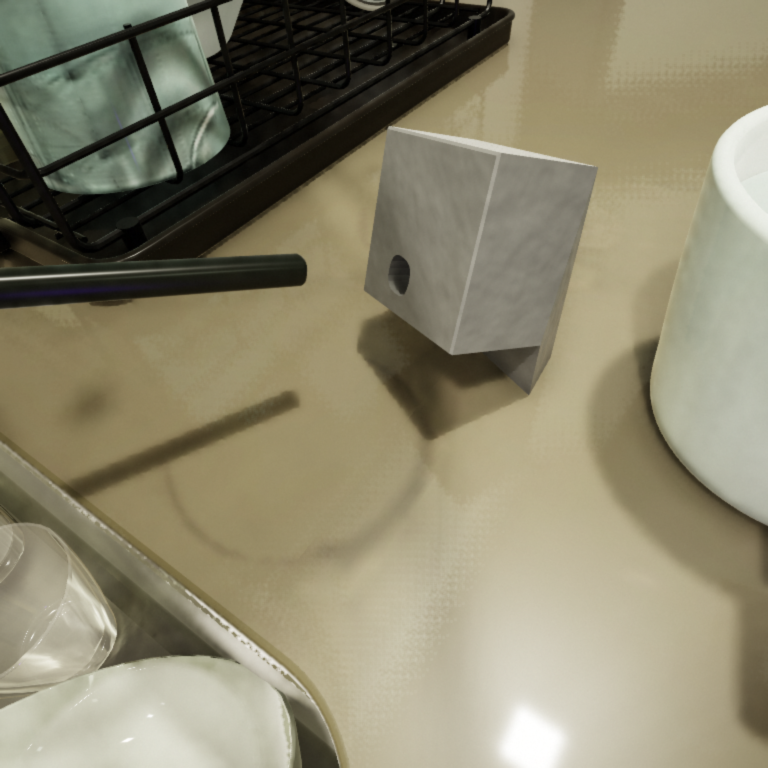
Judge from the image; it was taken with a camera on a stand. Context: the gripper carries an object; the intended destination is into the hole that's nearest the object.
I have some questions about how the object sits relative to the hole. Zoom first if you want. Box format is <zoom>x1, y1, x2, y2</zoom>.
<zoom>160, 100, 470, 410</zoom>
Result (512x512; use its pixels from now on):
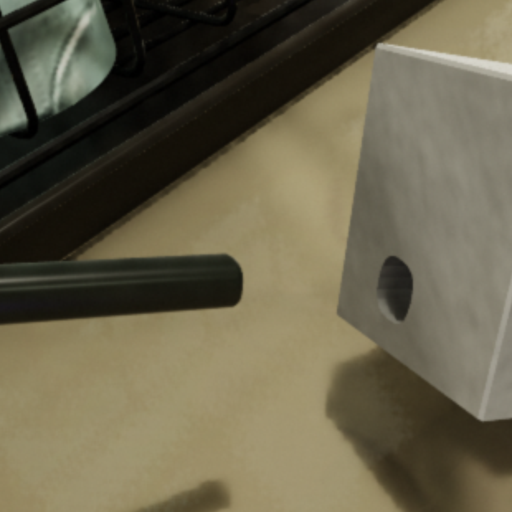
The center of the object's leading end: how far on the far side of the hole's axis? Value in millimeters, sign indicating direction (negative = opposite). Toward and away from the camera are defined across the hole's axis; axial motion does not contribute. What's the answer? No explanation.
3.8
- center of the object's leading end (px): (236, 279)
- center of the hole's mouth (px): (394, 289)
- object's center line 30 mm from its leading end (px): (31, 292)
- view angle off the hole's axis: 57 degrees
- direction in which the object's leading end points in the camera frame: [0.85, -0.17, 0.50]
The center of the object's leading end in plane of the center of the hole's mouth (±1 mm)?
no
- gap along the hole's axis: 26.2 mm
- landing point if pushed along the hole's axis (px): (381, 279)
